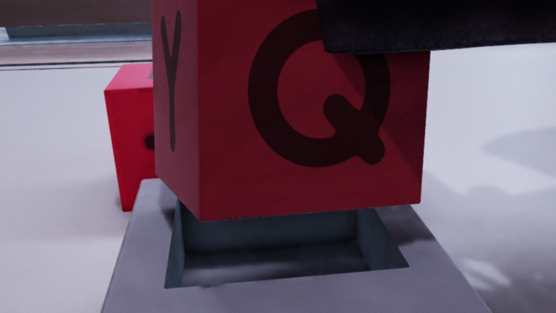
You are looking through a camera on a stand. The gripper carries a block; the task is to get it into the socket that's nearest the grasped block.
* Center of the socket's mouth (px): (277, 224)
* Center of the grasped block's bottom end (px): (275, 188)
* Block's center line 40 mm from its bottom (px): (278, 16)
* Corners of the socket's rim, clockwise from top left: (178, 192), (356, 179), (410, 267), (163, 289)
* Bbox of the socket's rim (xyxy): [163, 179, 410, 289]
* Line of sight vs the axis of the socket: 64°
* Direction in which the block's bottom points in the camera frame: [-0.02, 0.98, 0.20]
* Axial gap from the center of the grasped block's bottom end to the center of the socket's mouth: 9.3 mm
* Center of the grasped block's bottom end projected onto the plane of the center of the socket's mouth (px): (277, 223)
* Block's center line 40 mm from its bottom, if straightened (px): (268, 16)
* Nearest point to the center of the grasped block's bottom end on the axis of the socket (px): (275, 189)
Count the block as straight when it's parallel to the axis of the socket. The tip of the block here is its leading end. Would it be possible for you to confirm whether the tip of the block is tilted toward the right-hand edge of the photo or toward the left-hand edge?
It is tilted toward the left-hand edge.
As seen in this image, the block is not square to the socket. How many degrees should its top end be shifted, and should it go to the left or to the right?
3 degrees, to the left
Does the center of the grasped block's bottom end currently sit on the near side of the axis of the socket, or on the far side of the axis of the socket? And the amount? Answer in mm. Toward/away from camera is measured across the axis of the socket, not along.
Far side, 0.7 mm
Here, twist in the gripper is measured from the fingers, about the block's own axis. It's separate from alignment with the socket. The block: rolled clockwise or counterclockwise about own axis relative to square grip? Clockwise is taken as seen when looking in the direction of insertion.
Counterclockwise
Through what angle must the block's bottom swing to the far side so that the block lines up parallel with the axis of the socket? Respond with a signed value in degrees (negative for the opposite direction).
+10
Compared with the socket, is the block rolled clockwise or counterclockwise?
Counterclockwise
